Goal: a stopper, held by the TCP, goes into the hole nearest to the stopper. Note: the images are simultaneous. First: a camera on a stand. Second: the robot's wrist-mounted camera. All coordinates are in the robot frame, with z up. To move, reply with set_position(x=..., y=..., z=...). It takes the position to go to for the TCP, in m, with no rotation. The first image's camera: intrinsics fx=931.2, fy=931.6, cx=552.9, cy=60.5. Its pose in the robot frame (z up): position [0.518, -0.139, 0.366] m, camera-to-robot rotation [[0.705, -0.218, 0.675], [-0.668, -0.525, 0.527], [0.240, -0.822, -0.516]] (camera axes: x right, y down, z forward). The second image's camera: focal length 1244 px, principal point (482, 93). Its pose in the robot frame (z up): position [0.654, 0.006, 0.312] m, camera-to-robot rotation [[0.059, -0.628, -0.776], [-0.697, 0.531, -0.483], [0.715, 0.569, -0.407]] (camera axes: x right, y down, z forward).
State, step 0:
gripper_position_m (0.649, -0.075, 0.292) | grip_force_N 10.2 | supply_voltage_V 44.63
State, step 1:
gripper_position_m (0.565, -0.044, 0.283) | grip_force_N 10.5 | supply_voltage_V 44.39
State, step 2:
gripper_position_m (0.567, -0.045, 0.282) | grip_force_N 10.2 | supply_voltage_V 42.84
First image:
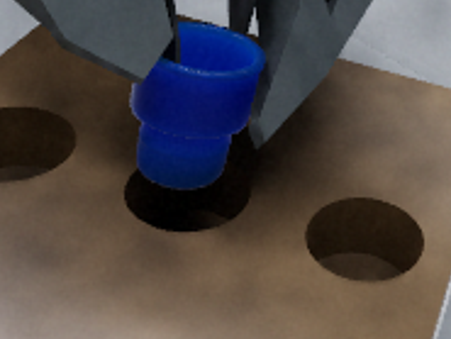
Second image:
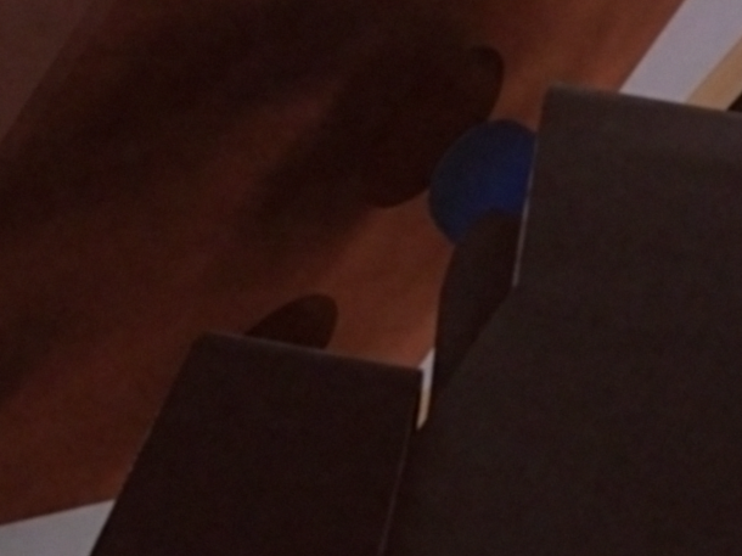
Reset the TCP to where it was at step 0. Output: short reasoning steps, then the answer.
Now at (0.567, -0.045, 0.282)
Move by (0.082, -0.030, 0.010)
x: 0.567 + 0.082 = 0.649
y: -0.045 - 0.030 = -0.075
z: 0.282 + 0.010 = 0.292
Answer: set_position(x=0.649, y=-0.075, z=0.292)

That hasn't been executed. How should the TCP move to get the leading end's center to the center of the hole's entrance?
set_position(x=0.569, y=-0.045, z=0.277)

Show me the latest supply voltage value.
42.84 V
